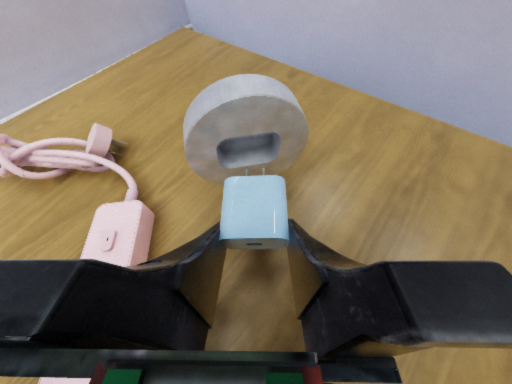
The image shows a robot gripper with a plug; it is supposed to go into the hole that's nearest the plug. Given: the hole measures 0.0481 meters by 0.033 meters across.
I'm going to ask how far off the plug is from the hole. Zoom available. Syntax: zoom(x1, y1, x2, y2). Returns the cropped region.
zoom(170, 120, 340, 290)
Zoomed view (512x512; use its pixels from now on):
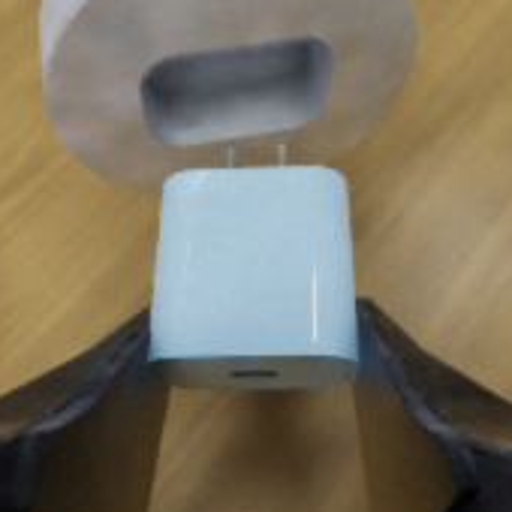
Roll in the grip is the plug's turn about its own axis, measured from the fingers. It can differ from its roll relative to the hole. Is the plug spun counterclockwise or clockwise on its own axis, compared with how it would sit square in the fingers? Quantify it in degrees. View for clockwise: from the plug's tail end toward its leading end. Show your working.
Across its leading end, its midline runs from (229, 144) to (284, 142)
Square in the fingers, that would run from (229, 144) to (284, 143)
So it's rolled about 2° counterclockwise
=> Counterclockwise, 2 degrees
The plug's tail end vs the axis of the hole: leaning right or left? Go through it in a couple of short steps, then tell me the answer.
Leading end at (256, 143)
50 mm back along its center line: (254, 335)
If it were straight, that would be at (307, 326)
The difference has a component of 53.7 px left
At about 4.67 px/mm, that's 53.7 / 4.67 = 11.5 mm
Its tail end leans asin(11.5 / 50) = 13° that way, so its leading end points right
=> Left
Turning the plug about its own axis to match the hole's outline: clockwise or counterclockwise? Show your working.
Across its leading end, its midline runs from (229, 144) to (284, 142)
Matched to the hole, that would run from (228, 143) to (284, 144)
So it's rolled about 6° counterclockwise
=> Clockwise
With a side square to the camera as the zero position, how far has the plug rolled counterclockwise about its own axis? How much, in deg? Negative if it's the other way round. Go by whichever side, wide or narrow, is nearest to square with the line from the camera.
5
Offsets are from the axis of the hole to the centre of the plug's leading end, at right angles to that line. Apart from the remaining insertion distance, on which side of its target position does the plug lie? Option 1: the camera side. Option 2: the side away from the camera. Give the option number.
2
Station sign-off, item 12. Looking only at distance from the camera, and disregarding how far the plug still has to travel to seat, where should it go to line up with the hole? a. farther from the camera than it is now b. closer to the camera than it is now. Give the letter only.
b
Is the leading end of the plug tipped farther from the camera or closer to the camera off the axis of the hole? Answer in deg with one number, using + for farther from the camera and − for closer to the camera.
0
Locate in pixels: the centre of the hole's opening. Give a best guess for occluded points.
(239, 95)
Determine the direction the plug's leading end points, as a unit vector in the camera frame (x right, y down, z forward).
[0.01, -0.88, 0.48]
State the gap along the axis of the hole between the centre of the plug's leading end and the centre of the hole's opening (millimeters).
10.2 mm
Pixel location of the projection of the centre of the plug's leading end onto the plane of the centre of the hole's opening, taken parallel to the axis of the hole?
(248, 113)
